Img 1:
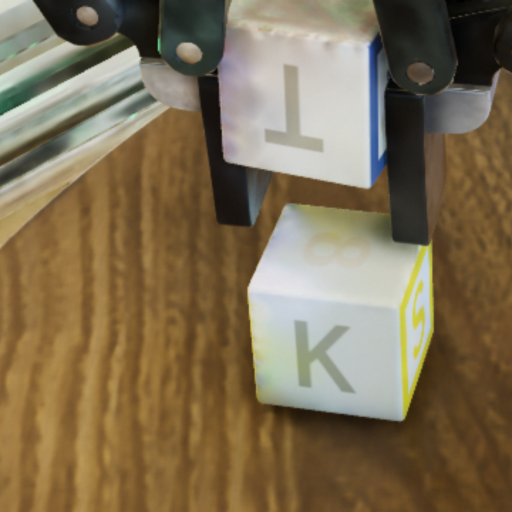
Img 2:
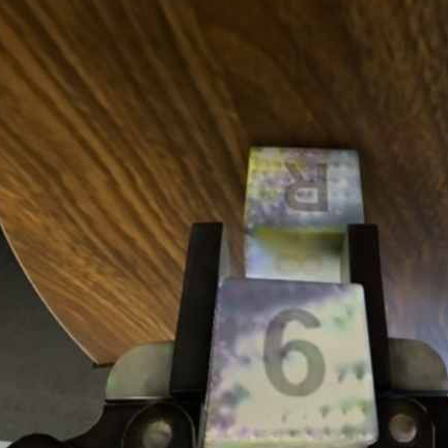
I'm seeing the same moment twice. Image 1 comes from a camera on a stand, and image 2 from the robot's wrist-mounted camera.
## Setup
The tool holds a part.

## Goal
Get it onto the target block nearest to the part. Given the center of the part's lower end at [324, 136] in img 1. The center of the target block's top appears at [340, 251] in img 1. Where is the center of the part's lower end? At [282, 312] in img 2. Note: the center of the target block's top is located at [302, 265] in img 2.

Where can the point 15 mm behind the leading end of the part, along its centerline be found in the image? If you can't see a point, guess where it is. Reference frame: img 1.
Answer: [322, 68]

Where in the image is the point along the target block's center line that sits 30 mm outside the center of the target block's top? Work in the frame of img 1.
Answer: [334, 117]

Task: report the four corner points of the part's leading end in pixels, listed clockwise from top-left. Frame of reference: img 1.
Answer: [282, 83], [424, 109], [370, 193], [221, 163]

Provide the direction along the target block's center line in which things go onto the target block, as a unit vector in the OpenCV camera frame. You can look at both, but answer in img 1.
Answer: [0.06, 0.80, 0.60]

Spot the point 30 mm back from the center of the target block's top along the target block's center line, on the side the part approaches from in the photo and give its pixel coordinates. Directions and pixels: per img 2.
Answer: [302, 380]

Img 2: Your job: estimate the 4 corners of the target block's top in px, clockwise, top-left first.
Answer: [242, 230], [366, 232], [352, 293], [246, 293]

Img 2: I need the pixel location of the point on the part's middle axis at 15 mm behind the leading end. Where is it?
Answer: [282, 379]

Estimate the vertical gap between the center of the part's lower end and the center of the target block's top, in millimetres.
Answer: 18.9

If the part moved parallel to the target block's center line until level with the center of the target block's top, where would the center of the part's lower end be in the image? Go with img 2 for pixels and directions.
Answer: [284, 242]

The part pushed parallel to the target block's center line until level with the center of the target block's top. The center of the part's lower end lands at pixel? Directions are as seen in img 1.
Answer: [328, 217]

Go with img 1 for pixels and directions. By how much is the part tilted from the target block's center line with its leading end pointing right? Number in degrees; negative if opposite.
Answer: -1

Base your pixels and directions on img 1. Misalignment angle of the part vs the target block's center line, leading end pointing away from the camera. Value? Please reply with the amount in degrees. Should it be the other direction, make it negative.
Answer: 0

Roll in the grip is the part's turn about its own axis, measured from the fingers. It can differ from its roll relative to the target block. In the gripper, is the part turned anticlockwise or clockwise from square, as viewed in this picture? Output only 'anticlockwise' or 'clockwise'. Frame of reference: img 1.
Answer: clockwise

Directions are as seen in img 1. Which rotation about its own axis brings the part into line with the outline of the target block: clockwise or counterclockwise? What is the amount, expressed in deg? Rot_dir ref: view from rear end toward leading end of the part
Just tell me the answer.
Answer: 8° counterclockwise

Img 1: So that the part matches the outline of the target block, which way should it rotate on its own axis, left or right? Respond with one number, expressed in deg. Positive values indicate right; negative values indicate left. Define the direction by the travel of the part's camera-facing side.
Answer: +8

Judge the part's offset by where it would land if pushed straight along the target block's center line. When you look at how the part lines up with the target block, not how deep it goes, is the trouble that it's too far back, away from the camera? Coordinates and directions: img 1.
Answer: Yes

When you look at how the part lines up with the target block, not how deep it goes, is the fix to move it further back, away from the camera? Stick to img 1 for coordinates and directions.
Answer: No

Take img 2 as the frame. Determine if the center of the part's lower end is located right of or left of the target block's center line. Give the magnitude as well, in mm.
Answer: 4.6 mm left

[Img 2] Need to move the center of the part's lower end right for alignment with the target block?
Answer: Yes
